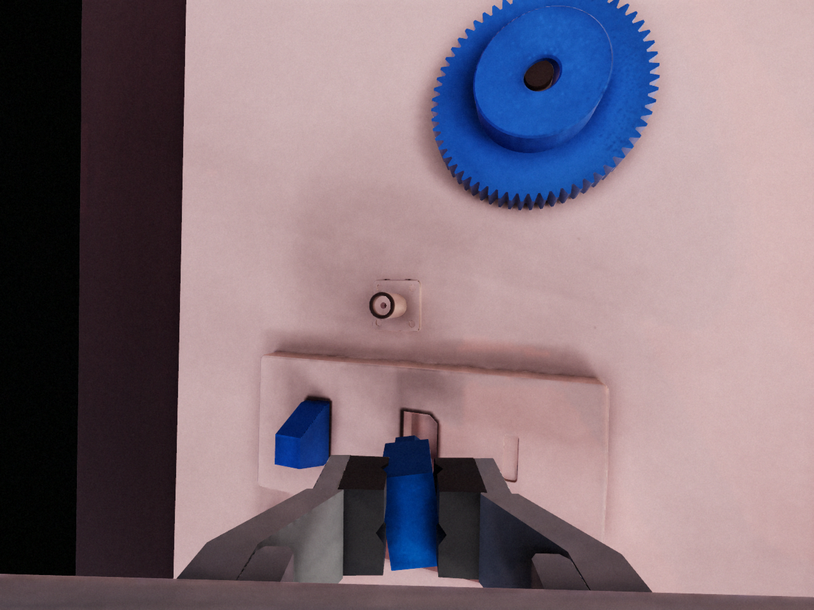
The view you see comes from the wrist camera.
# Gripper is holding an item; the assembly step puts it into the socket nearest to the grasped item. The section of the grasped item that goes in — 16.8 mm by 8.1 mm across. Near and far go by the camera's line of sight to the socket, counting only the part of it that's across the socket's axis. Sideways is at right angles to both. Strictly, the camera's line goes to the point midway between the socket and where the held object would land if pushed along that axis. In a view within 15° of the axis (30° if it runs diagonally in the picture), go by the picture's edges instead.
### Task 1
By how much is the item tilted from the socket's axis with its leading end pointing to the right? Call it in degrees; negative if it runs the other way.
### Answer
-14
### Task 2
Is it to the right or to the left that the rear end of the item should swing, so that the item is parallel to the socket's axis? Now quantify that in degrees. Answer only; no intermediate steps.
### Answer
Left, 14°
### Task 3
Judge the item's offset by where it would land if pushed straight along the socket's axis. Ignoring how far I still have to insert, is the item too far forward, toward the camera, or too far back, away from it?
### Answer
It's too far back.
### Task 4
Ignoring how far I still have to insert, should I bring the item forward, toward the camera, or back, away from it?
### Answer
I should bring it forward.
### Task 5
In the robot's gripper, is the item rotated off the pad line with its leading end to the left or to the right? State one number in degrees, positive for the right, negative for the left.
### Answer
0
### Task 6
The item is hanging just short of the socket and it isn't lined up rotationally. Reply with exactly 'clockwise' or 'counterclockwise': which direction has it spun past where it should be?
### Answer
counterclockwise
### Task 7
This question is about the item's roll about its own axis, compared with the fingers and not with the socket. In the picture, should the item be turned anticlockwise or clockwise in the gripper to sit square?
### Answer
clockwise
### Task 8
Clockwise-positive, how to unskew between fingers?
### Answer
+8°
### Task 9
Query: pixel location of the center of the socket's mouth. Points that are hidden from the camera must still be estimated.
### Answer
[419, 444]
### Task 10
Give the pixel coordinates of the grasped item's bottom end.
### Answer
[412, 463]
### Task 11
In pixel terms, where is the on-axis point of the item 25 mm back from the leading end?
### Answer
[411, 521]
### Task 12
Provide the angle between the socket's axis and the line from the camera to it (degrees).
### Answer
27°
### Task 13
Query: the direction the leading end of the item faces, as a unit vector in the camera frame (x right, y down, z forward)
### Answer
[0.02, -0.03, 1.00]
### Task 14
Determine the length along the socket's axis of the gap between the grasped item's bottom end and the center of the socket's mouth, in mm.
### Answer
9.5 mm
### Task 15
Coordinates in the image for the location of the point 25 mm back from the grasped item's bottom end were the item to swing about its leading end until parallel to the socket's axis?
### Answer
[383, 515]
